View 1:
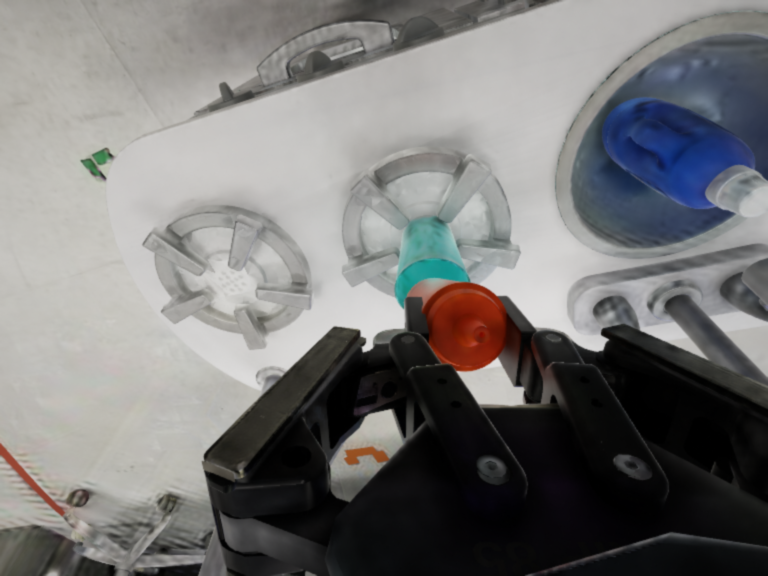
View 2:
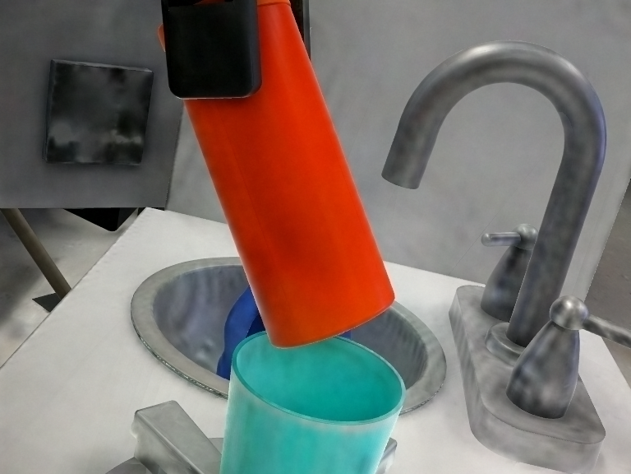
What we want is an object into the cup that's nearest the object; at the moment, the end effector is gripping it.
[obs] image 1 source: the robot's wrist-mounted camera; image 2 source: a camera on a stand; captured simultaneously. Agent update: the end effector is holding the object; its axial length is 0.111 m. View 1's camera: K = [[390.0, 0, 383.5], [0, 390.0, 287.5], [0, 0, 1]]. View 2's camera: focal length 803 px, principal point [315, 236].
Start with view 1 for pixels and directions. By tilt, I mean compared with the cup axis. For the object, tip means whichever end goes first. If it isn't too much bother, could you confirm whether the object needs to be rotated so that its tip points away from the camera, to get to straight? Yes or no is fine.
No
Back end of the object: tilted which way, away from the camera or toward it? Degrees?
Toward the camera, 35.9°
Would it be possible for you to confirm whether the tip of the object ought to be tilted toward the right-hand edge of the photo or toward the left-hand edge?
It ought to be tilted toward the right-hand edge.
